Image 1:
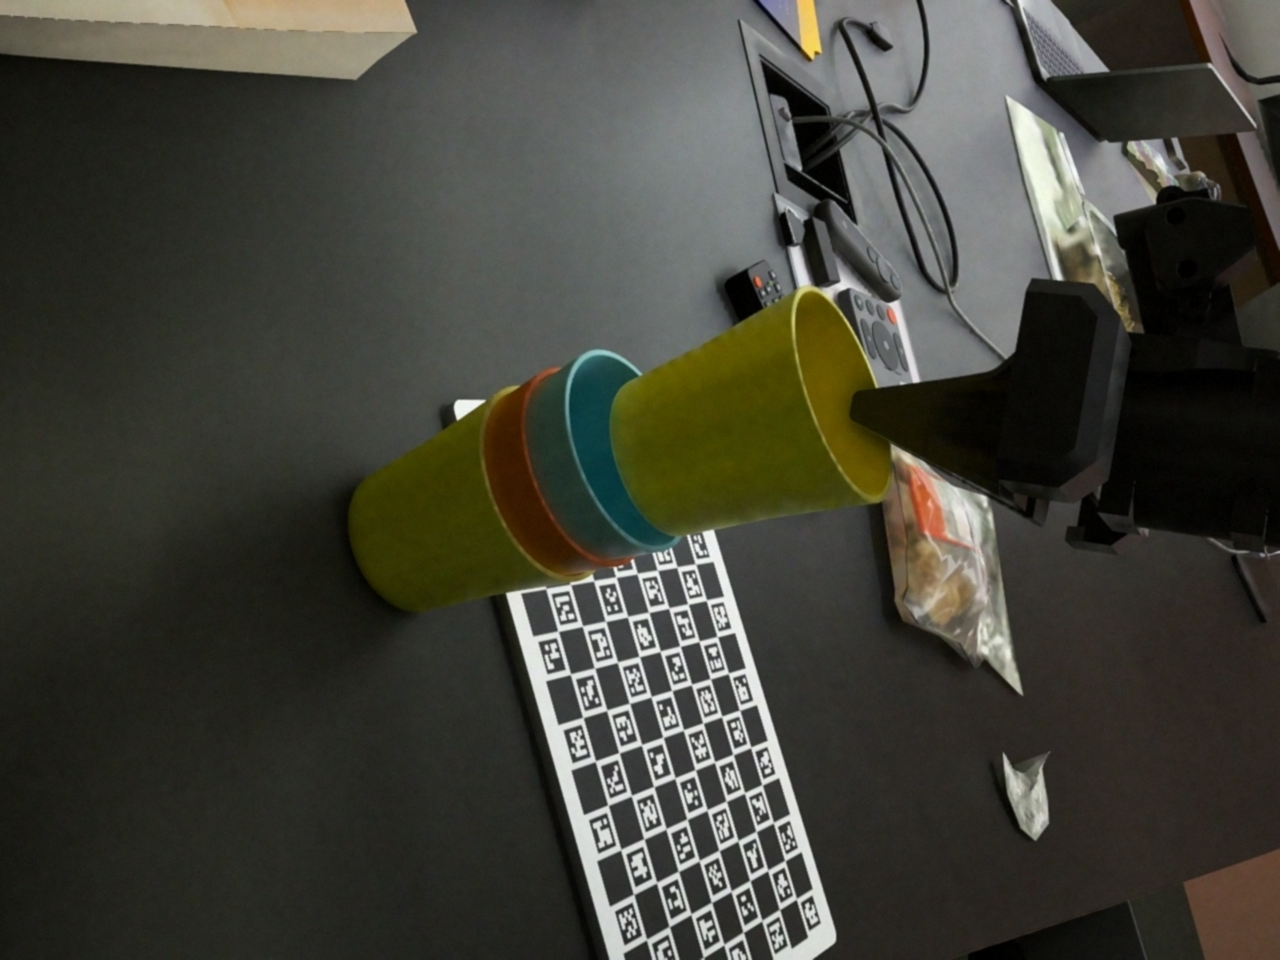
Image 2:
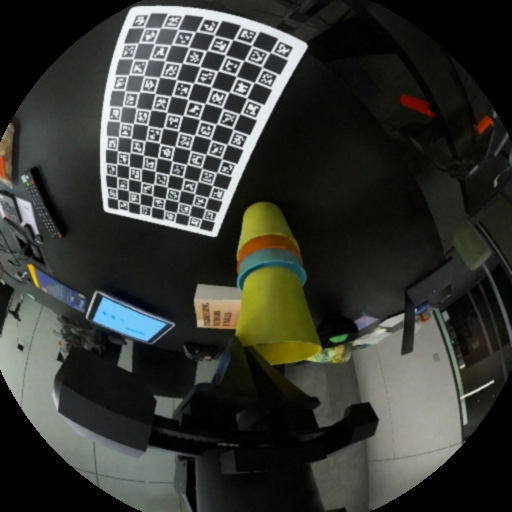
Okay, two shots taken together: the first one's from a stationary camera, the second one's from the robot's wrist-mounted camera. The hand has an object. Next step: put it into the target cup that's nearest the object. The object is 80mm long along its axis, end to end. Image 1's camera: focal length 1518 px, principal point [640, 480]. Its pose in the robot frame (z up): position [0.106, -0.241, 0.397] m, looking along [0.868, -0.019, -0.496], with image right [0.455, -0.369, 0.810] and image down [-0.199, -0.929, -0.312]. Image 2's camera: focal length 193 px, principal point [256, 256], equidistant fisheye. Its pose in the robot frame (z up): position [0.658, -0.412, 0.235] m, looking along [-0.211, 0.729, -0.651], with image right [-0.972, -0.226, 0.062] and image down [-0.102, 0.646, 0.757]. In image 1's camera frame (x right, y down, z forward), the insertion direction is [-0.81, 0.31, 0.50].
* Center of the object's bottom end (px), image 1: [648, 461]
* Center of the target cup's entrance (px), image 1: [631, 449]
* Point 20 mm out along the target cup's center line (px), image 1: [675, 431]
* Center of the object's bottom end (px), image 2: [271, 282]
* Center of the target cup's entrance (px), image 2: [272, 283]
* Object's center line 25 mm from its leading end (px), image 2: [273, 302]
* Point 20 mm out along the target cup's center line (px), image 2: [274, 298]
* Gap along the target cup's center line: 3 mm
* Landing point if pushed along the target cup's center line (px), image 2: [271, 279]
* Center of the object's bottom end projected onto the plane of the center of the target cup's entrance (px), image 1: [641, 464]

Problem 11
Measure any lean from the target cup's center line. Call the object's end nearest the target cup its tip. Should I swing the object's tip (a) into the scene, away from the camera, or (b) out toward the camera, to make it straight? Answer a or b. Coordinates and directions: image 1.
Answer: a

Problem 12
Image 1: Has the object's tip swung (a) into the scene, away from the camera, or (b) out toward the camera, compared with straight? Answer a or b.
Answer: b

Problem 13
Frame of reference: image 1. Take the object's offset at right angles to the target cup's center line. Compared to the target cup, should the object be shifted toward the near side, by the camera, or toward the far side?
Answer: Toward the near side, 3 mm.

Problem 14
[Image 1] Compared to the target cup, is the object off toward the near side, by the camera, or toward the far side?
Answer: Toward the far side, 3 mm.

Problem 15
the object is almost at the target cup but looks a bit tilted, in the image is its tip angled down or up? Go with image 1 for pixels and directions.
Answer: its tip is angled up.

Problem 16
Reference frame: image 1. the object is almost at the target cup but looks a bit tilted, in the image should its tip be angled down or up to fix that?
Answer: its tip should be angled down.
